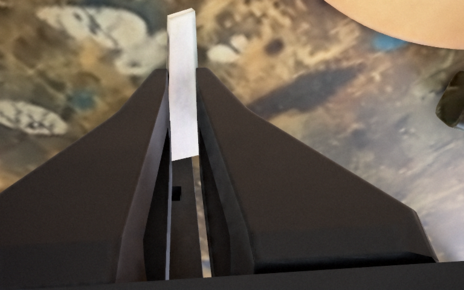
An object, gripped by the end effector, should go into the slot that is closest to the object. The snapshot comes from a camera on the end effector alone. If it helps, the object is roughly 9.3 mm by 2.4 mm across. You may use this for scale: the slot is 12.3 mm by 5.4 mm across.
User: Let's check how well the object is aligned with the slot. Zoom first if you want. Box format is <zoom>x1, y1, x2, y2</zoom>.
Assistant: <zoom>100, 20, 330, 250</zoom>
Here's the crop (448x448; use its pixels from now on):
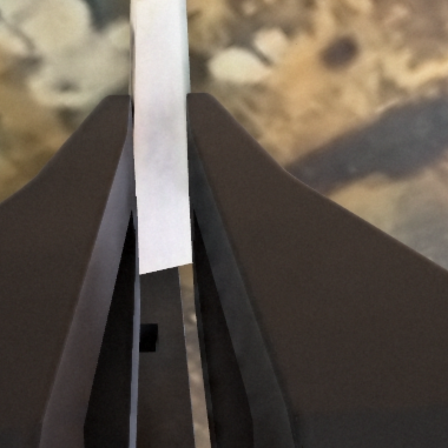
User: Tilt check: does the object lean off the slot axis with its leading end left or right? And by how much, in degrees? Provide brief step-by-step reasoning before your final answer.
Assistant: Leading end at (162, 265)
30 mm back along its center line: (158, 46)
If it were straight, that would be at (178, 73)
The difference has a component of 21.6 px left
At about 8.77 px/mm, that's 21.6 / 8.77 = 2.5 mm
Its rear end leans asin(2.5 / 30) = 5° that way, so its leading end points right
Answer: Right, 5 degrees
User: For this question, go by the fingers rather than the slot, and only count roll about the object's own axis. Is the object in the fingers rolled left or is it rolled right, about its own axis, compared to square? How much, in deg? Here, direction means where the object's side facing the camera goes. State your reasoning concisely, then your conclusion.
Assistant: Across its leading end, its midline runs from (128, 271) to (196, 259)
Square in the fingers, that would run from (127, 266) to (198, 264)
So it's rolled about 17° right
Answer: Right, 17 degrees
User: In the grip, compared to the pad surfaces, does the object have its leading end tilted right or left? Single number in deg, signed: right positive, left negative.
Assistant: -1
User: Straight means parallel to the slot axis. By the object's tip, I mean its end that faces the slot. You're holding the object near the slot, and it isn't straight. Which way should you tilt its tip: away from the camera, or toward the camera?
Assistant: away
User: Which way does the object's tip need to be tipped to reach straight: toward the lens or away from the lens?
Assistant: Away from the lens, by 13°.
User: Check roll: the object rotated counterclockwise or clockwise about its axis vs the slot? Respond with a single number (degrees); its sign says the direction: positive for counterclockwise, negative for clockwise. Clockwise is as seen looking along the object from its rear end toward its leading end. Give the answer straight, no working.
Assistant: 15
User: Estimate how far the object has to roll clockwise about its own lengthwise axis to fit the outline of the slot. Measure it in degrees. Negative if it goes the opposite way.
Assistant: 15
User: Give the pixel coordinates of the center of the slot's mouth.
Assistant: (115, 338)
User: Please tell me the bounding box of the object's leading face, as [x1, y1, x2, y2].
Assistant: [126, 254, 199, 276]
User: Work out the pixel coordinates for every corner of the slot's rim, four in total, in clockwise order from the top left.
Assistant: (70, 324), (157, 323), (159, 352), (70, 353)
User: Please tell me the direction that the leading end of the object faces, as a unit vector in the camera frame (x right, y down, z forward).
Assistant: [-0.03, 0.87, 0.50]
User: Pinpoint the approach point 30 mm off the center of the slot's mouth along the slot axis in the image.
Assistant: (122, 173)
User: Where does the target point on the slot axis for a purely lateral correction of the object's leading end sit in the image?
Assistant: (118, 261)
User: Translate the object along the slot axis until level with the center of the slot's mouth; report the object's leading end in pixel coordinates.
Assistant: (156, 341)
